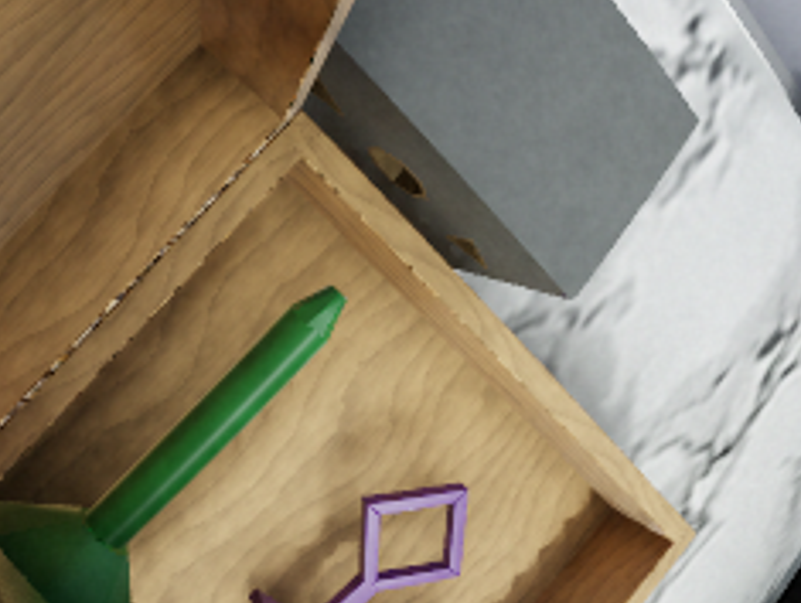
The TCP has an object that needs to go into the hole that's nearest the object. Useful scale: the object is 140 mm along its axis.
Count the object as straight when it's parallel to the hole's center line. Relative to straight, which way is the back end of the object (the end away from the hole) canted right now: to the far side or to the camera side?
Far side
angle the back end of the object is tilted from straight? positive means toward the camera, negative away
-5°
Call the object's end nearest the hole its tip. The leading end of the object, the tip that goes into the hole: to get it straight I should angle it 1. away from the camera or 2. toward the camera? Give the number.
1
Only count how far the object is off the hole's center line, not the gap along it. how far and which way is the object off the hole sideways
6 mm right
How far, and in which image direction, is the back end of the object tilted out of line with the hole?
2° to the left
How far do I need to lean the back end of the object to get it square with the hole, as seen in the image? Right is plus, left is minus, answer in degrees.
2°
